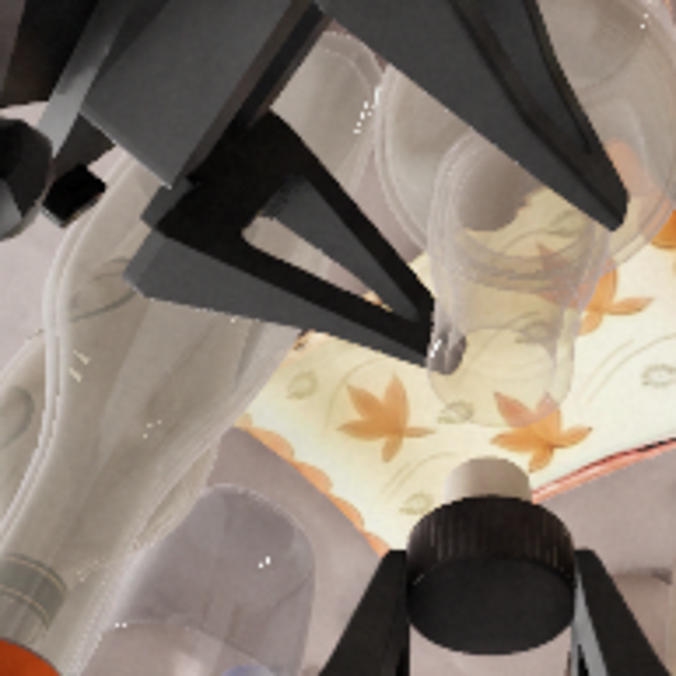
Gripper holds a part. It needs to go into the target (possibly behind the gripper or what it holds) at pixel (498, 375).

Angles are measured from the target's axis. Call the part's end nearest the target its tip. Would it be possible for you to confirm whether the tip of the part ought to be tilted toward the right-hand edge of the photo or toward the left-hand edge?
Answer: It ought to be tilted toward the right-hand edge.
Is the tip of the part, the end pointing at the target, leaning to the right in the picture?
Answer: No
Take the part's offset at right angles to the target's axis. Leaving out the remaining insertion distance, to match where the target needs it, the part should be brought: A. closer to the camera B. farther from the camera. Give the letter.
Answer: B
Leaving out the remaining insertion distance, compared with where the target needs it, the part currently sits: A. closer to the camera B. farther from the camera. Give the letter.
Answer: A
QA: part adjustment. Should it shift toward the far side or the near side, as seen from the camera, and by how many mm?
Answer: Far side, 3 mm
